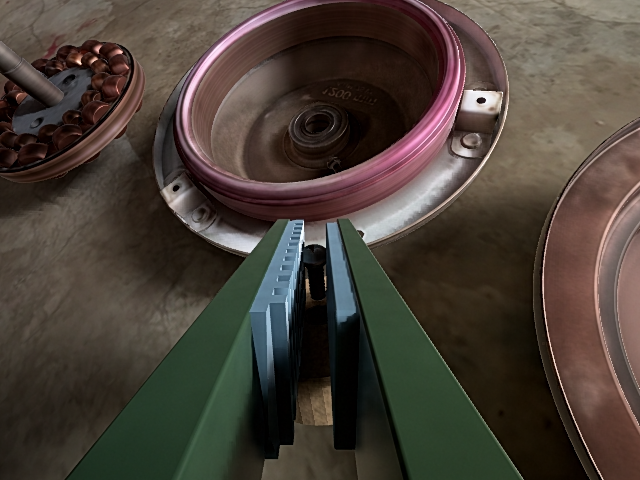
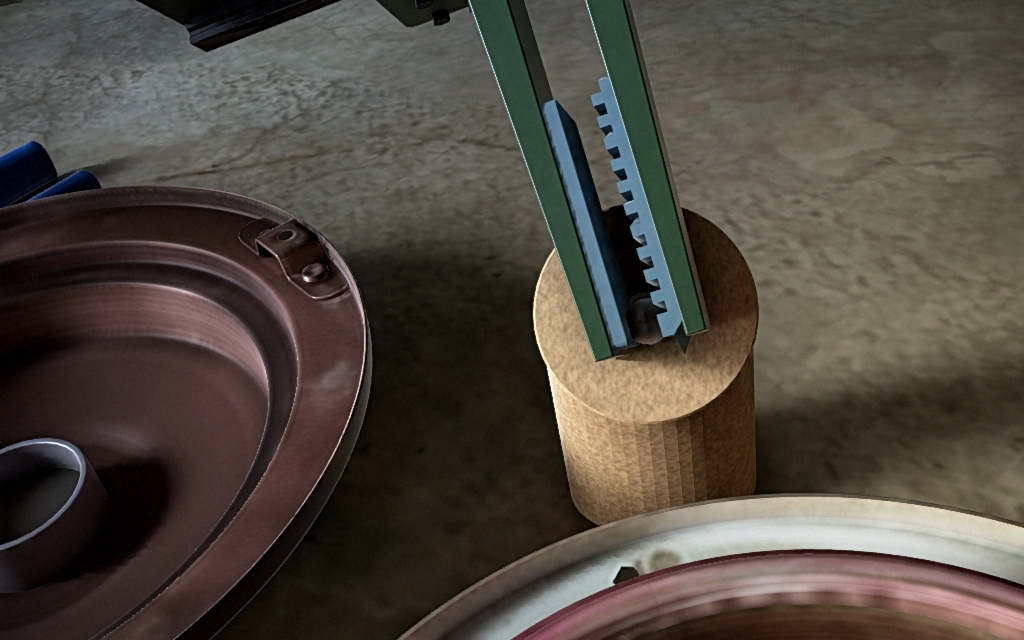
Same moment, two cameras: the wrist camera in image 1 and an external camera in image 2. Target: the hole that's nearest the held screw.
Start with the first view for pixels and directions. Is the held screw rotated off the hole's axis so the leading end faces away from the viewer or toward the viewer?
away
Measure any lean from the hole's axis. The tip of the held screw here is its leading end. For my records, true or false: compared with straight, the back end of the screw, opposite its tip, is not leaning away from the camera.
True
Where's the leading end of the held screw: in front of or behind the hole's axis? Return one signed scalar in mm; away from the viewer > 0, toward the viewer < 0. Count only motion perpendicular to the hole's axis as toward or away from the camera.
4.7
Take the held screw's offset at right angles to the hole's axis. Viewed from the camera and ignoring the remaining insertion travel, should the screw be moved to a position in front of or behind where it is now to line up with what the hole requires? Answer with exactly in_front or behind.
in_front
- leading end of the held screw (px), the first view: (318, 296)
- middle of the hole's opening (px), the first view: (319, 314)
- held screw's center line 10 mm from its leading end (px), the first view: (315, 267)
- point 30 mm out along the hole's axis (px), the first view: (304, 211)
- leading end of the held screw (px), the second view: (651, 333)
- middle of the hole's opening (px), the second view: (644, 311)
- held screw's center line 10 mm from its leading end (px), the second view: (648, 324)
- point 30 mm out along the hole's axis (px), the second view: (642, 291)
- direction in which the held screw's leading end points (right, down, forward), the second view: [0.18, 0.17, 0.97]
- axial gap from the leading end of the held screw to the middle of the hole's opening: 2.8 mm
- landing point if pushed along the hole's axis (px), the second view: (651, 334)
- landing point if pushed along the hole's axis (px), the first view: (319, 304)
